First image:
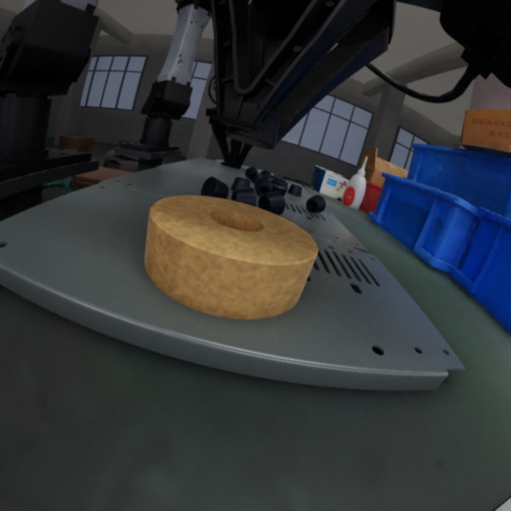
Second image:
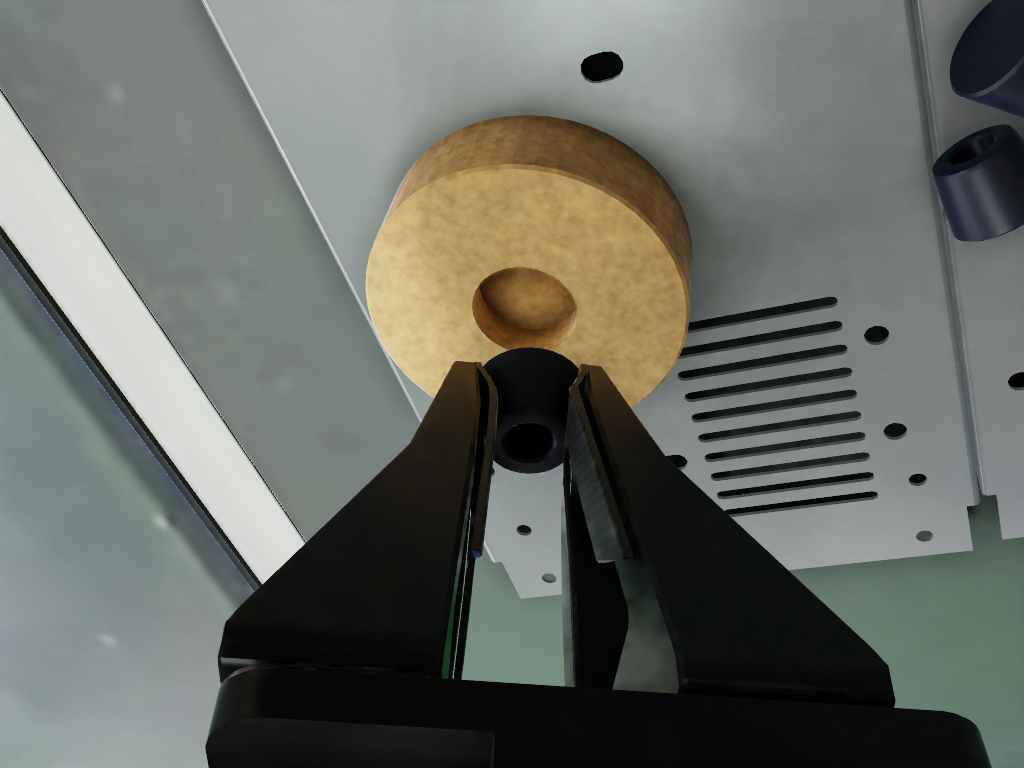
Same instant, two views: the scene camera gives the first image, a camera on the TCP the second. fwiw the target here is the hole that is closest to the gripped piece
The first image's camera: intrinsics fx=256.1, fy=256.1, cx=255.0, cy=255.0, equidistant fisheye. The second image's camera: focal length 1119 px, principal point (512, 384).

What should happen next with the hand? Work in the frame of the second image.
Swing the gripped piece's back end 7 degrees to the left, pivoting on its leading end. Shift the gripped piece 4.0 mm to the left and 5.7 mm further from the camera. Then slide it straight in.
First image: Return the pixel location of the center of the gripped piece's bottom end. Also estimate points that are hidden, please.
(249, 141)
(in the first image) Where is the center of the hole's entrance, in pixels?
(236, 220)
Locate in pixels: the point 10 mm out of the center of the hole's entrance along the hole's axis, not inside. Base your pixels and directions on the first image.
(244, 193)
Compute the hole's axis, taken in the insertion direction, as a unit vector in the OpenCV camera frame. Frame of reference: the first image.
[-0.27, 0.88, 0.39]
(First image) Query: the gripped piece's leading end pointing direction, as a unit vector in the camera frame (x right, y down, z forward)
[-0.31, 0.91, 0.28]
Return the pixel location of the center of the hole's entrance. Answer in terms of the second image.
(524, 311)
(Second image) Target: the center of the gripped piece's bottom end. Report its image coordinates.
(530, 389)
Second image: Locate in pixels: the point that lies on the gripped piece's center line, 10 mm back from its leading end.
(529, 431)
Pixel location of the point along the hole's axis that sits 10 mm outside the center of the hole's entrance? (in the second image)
(516, 344)
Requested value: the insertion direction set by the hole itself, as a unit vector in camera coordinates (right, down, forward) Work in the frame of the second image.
[0.15, -0.64, 0.76]
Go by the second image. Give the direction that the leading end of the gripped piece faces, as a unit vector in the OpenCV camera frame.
[0.03, -0.65, 0.76]
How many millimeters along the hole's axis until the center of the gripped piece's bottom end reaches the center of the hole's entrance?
27.6 mm
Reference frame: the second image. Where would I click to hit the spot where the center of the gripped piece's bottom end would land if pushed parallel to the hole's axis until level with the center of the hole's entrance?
(551, 291)
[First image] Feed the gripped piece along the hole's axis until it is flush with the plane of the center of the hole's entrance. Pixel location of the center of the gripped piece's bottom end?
(230, 213)
